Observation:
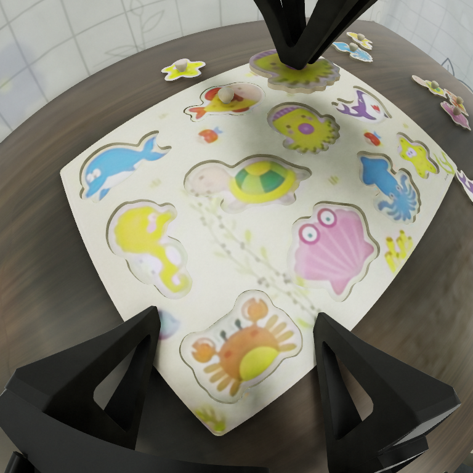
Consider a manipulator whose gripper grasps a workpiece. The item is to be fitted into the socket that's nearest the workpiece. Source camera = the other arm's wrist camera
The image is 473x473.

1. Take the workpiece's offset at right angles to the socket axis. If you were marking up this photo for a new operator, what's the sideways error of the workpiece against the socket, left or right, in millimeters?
Left, 16 mm
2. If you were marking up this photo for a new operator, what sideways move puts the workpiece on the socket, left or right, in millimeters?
Right, 16 mm
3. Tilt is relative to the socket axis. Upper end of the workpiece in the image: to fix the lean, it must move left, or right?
right
